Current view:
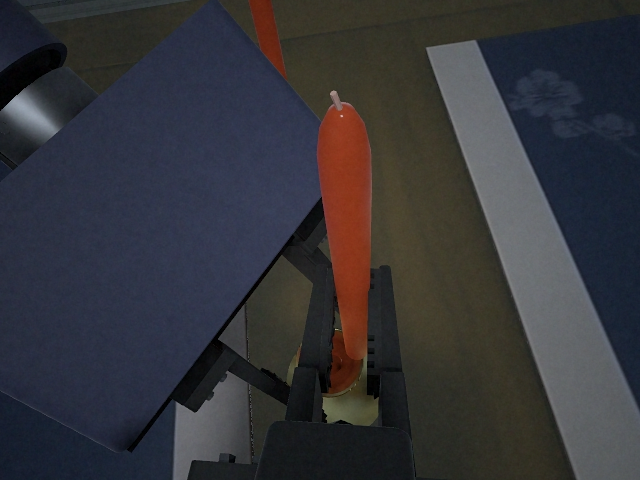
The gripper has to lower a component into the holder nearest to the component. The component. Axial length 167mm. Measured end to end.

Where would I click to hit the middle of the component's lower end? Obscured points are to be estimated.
[356, 348]

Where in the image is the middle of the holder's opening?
[329, 360]

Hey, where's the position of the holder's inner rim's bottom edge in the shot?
[329, 392]

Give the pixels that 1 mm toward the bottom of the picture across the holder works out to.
2.0

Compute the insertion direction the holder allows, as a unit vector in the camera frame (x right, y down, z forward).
[0.09, 0.46, 0.88]

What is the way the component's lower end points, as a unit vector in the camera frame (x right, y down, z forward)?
[0.09, 0.47, 0.88]

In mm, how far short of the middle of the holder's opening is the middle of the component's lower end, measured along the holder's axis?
Hard to tell from nearly end-on: roughly 0 to 13 mm. A look from the side would settle it.

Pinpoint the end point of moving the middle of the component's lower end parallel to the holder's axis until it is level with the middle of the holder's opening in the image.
[356, 349]

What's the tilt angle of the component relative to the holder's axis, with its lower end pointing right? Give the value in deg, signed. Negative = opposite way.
0

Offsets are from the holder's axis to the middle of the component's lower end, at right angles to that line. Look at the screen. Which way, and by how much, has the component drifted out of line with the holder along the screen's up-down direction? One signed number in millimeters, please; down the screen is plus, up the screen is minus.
-5.2 mm

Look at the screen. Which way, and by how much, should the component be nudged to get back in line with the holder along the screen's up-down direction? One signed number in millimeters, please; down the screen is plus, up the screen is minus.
+5.2 mm

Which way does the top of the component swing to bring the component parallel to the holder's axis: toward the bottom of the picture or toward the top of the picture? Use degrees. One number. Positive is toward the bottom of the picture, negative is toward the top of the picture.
1

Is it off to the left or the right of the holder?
right
